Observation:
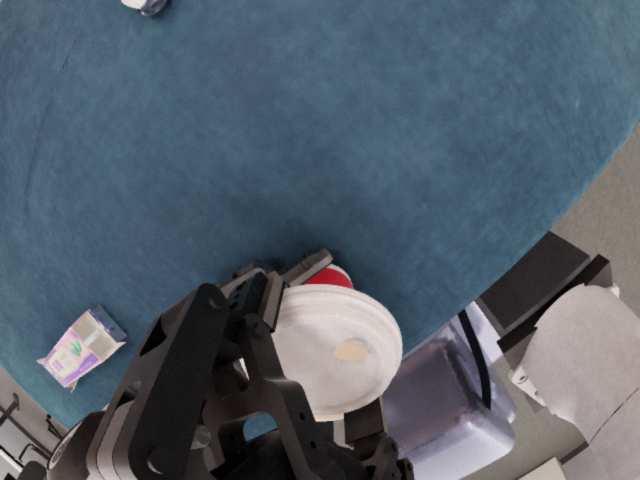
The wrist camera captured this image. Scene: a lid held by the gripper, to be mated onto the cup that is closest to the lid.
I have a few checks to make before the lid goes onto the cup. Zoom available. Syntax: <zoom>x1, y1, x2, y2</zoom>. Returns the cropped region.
<zoom>170, 150, 500, 480</zoom>
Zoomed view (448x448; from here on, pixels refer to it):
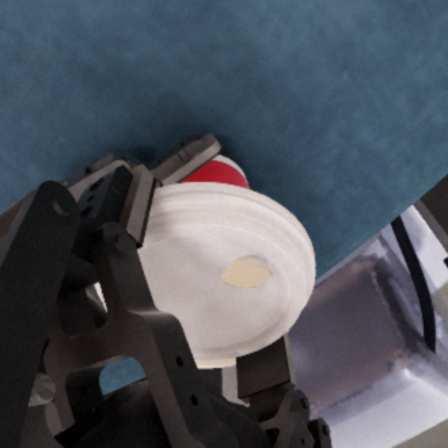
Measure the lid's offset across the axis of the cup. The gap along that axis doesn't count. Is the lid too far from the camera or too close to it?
Too close to the camera, by 31.2 mm.
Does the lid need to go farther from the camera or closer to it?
Farther from the camera, by 31.2 mm.
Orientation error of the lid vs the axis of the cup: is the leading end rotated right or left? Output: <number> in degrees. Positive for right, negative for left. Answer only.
0
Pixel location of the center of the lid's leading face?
[203, 276]
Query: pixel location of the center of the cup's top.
[202, 319]
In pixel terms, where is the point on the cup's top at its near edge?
[205, 249]
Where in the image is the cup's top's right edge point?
[295, 319]
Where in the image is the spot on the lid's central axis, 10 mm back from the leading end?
[202, 295]
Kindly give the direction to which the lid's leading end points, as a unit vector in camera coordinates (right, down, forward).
[0.03, -0.38, 0.92]
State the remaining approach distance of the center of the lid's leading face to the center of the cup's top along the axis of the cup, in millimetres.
5.3 mm
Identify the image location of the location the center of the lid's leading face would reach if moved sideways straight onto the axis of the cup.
[202, 328]
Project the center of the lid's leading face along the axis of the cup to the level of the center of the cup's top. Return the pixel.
[203, 267]
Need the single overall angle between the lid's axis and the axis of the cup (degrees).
1
